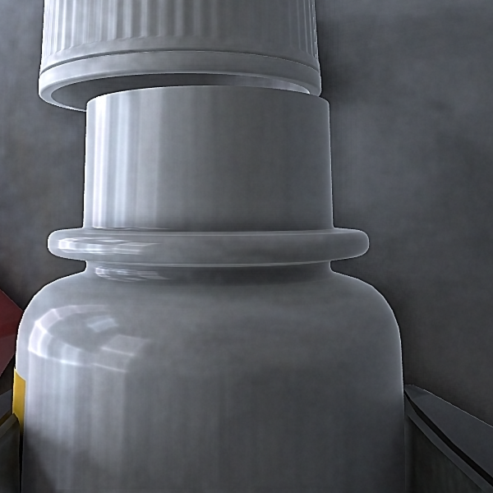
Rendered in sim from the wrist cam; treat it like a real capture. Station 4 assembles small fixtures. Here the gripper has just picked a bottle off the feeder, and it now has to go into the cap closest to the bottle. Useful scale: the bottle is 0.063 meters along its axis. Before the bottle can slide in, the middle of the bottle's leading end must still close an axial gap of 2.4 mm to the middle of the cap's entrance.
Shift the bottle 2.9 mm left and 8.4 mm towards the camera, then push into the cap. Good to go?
No. That move goes the wrong way. Move the bottle 2.9 mm left and 8.4 mm away from the camera. Then push it straight in.
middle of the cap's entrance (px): [181, 98]
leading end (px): [207, 107]
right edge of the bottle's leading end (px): [326, 108]
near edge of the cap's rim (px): [178, 72]
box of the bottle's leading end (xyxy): [86, 85, 327, 123]
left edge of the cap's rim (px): [53, 99]
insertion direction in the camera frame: [-0.01, -0.99, 0.16]
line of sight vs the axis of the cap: 80.6°
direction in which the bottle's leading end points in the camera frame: [0.00, -0.99, 0.17]
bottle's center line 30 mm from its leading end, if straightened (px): [211, 415]
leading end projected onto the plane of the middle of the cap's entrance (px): [207, 85]
